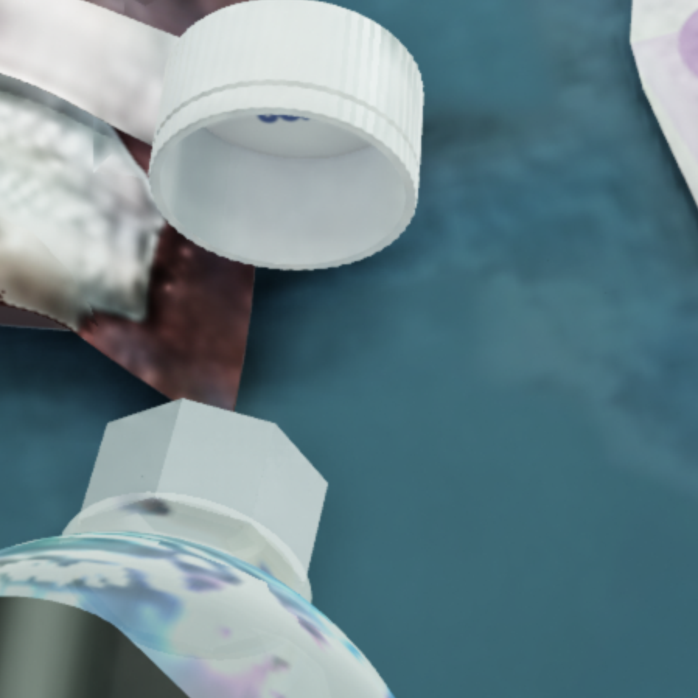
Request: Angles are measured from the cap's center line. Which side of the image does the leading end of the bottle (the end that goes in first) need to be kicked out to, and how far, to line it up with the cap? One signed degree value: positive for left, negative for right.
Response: 6°

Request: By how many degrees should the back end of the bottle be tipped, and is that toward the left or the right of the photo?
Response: 6°, toward the right.

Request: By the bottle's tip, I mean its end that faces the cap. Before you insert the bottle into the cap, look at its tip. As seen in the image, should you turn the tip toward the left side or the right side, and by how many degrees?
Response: The left side, 6 degrees

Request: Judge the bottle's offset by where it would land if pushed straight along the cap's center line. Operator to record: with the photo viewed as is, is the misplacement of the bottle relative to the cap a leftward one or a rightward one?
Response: Leftward

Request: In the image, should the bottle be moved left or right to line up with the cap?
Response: Right

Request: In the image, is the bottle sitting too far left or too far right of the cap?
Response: Left

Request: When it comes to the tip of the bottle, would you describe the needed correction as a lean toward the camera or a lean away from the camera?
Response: Toward

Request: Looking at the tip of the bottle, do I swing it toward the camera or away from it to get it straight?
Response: Toward

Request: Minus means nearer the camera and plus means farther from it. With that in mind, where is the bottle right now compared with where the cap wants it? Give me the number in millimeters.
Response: -5.8 mm

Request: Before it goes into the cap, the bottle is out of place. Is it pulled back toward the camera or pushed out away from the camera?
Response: Pulled back

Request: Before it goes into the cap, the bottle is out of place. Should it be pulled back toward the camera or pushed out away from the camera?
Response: Pushed out
